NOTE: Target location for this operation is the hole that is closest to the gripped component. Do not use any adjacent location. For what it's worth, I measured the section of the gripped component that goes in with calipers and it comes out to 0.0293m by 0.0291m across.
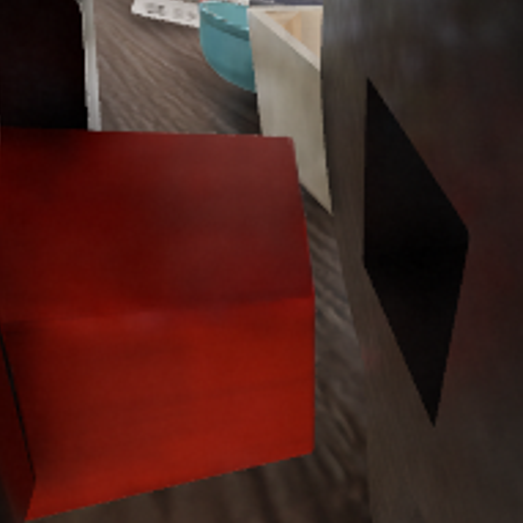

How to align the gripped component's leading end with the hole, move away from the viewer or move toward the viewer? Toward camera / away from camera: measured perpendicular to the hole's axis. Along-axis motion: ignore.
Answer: Toward

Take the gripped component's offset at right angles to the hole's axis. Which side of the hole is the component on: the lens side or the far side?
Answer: the far side

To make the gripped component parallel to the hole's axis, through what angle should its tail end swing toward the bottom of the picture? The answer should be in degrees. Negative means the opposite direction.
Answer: 6

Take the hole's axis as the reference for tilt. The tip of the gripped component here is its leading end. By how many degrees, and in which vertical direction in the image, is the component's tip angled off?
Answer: 6° down

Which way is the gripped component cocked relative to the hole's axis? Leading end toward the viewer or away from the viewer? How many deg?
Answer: 3° toward

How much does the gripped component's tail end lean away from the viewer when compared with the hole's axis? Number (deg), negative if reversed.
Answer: 3

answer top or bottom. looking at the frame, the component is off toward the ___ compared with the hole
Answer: bottom

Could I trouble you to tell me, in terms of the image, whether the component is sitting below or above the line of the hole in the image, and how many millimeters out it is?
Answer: Below, 2.9 mm
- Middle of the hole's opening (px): (400, 252)
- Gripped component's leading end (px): (305, 292)
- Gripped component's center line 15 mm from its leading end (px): (156, 306)
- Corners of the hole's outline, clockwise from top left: (366, 71), (470, 233), (434, 430), (362, 262)
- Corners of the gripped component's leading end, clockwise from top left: (294, 132), (317, 296), (316, 454), (298, 289)
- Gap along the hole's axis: 11.9 mm
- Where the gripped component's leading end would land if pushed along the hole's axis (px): (399, 273)
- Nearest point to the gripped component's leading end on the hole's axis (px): (303, 269)
